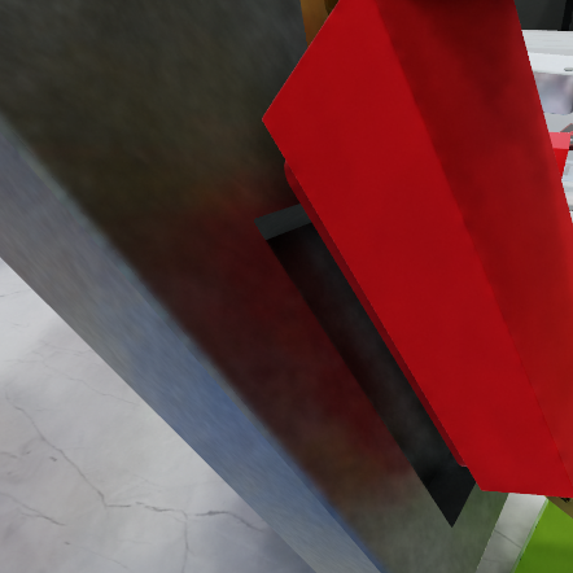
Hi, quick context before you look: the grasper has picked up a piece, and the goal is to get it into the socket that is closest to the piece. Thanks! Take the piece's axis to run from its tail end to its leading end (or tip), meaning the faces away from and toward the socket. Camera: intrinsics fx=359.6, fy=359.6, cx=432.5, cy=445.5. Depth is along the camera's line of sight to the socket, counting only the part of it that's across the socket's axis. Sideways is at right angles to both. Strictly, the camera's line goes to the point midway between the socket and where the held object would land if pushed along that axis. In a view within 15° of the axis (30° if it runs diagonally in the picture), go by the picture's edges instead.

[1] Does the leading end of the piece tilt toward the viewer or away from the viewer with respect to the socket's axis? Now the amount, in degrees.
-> 5 degrees away

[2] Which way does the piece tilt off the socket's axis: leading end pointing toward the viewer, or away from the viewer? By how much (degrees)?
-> 5 degrees away

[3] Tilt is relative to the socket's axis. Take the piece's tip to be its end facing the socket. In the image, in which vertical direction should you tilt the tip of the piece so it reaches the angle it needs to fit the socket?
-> Down

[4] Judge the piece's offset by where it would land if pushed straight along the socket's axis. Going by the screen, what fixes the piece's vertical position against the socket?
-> Bring it lower

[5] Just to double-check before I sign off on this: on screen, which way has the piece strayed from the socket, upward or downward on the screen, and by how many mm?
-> Upward, 8.1 mm

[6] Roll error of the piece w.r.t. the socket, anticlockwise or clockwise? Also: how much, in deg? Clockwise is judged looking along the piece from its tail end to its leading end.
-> 2 degrees anticlockwise

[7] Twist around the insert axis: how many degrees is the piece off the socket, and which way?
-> 2°, counterclockwise

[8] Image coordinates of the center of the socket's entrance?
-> (417, 364)

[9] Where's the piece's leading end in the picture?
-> (428, 316)

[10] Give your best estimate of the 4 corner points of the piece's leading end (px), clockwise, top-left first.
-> (272, 161), (386, 123), (509, 397), (462, 473)

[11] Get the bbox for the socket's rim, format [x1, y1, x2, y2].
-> [252, 177, 499, 528]

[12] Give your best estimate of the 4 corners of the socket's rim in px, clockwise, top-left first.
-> (252, 219), (378, 177), (499, 436), (452, 528)

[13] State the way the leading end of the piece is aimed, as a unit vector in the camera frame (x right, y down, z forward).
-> [-0.74, 0.02, 0.68]

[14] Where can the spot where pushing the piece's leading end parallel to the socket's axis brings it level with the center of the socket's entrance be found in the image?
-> (406, 324)

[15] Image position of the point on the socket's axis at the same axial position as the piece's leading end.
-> (439, 358)

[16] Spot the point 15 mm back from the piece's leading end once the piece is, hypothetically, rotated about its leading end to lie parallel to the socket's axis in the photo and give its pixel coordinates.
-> (497, 289)
